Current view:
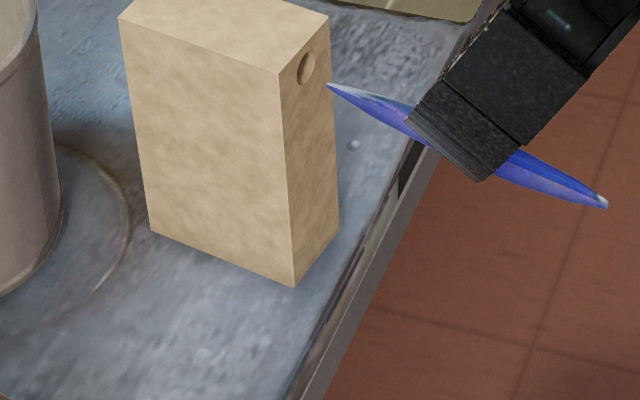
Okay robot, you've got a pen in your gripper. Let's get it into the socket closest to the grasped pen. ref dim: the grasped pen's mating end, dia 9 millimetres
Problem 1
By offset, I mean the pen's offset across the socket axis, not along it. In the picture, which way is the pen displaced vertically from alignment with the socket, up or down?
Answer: Down
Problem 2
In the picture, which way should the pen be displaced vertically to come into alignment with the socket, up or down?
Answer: Up
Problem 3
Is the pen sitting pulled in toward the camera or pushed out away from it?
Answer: Pushed out away from the camera, 1.7 mm.
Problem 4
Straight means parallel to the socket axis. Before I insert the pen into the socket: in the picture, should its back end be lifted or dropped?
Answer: Lifted
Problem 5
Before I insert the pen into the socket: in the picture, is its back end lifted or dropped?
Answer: Dropped
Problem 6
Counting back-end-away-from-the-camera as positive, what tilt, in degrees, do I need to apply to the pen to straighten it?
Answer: -7 degrees
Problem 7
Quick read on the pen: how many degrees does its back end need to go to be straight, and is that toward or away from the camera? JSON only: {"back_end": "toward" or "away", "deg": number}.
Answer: {"back_end": "toward", "deg": 7}
